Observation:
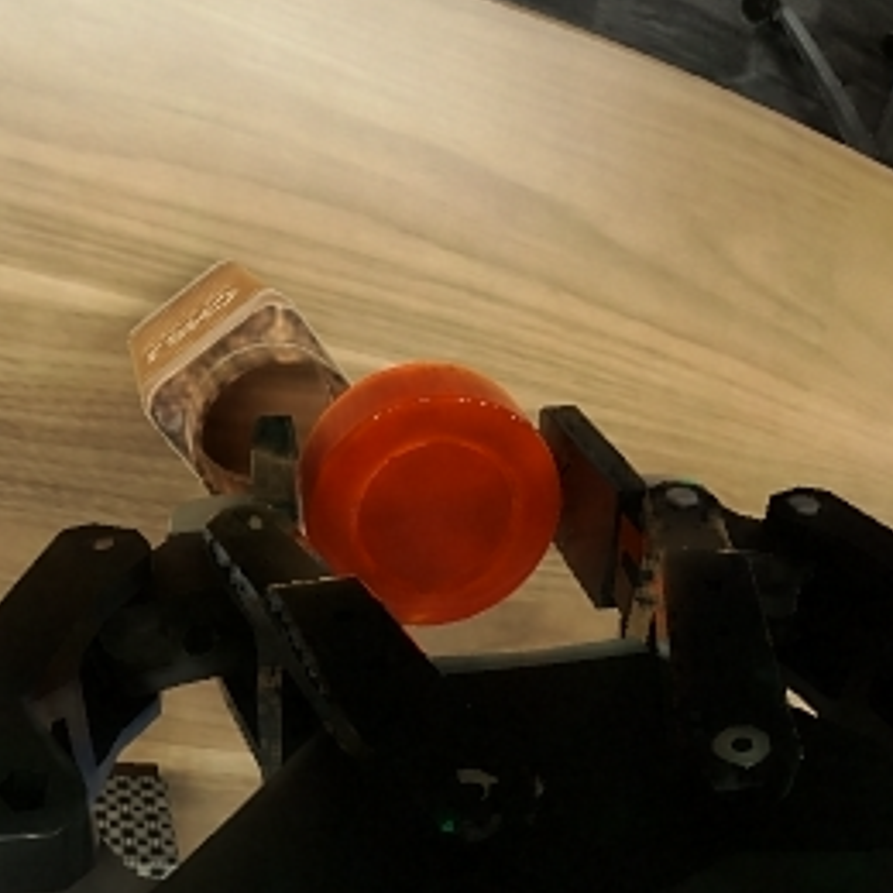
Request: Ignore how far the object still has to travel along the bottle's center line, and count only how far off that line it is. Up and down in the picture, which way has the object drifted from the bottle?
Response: Up
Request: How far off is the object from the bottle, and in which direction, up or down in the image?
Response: 1.7 mm up
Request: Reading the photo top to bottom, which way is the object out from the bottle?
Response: Toward the top
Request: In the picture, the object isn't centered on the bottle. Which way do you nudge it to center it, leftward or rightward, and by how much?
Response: Leftward, 18.7 mm
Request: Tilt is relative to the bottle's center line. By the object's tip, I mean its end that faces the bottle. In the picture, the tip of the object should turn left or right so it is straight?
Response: left
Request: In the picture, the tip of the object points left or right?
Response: right
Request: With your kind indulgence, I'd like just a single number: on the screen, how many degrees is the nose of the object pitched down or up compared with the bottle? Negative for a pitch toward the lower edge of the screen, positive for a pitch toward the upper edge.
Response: +5.3°
